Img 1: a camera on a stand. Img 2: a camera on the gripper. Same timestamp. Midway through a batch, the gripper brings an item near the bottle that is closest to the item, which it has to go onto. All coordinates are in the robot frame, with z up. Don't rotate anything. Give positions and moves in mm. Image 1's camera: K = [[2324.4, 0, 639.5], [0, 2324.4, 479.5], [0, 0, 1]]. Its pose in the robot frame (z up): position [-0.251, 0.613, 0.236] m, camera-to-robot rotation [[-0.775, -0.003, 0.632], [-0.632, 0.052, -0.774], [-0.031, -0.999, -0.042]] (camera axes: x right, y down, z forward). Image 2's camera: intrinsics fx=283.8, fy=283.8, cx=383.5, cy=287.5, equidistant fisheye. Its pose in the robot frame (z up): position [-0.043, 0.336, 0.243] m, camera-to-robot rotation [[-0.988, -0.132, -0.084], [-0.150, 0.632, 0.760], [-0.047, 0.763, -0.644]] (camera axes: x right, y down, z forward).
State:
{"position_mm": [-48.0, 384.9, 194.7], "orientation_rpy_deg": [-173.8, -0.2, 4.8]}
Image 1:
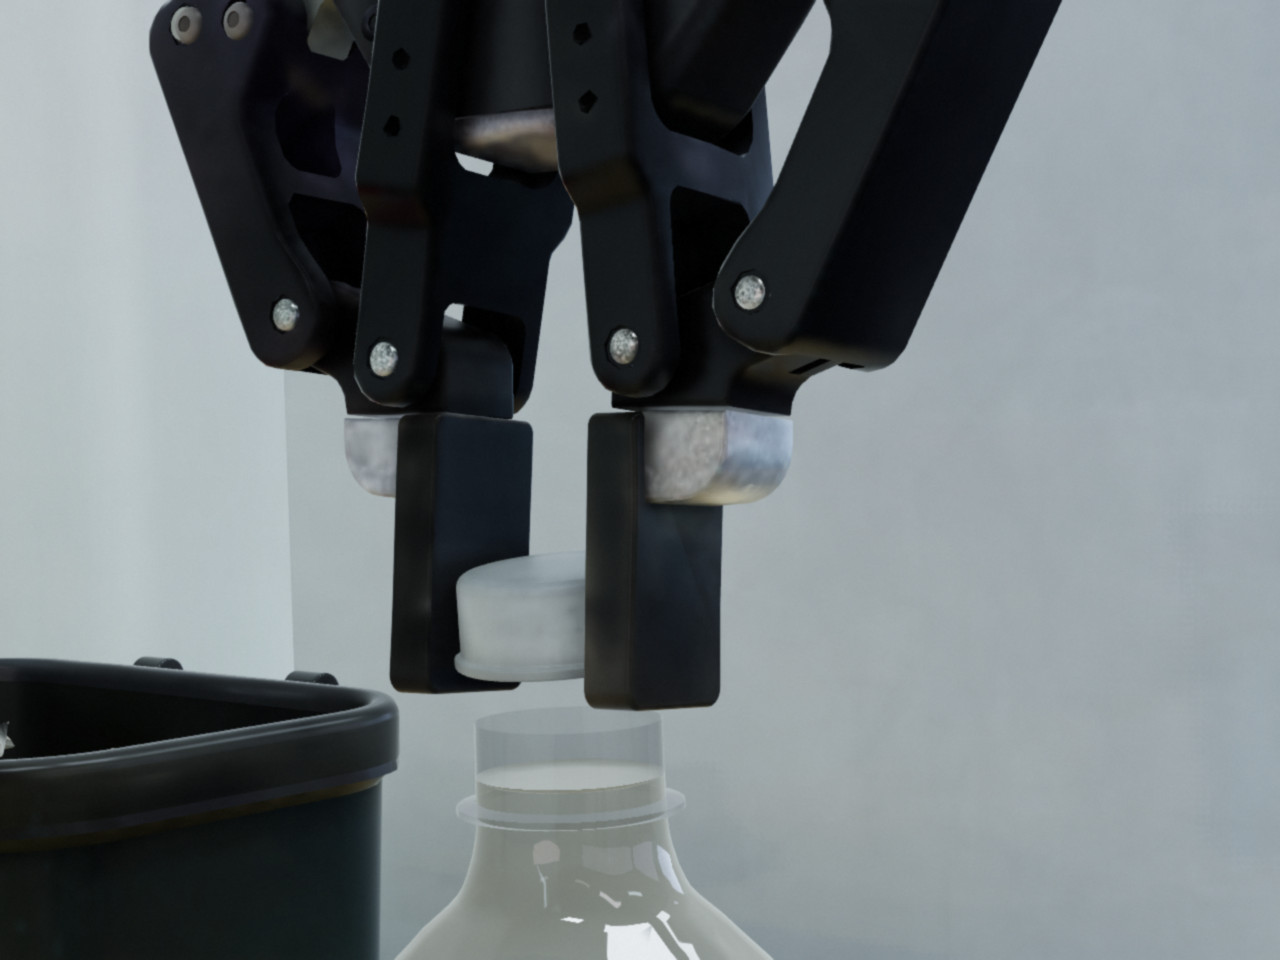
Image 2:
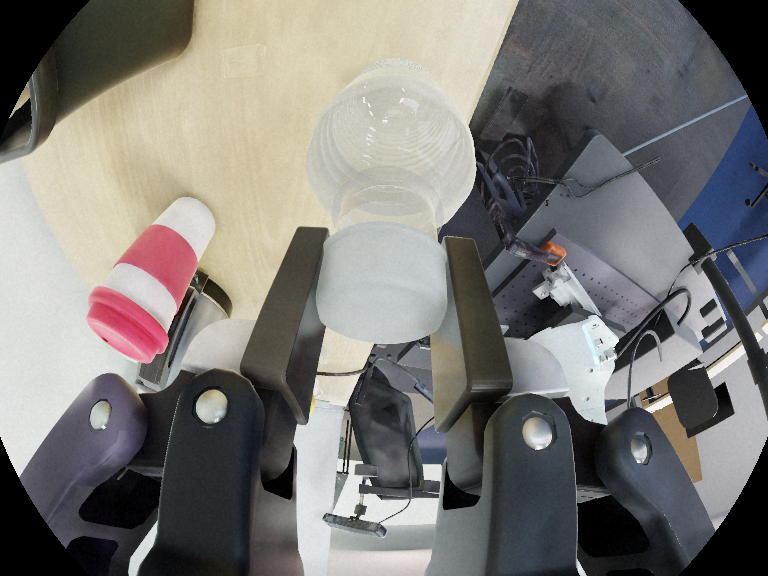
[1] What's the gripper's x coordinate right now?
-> -48.0 mm

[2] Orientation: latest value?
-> [-173.8, -0.2, 4.8]

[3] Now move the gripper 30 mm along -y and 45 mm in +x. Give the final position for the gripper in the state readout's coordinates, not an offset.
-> [-3.0, 354.9, 194.7]
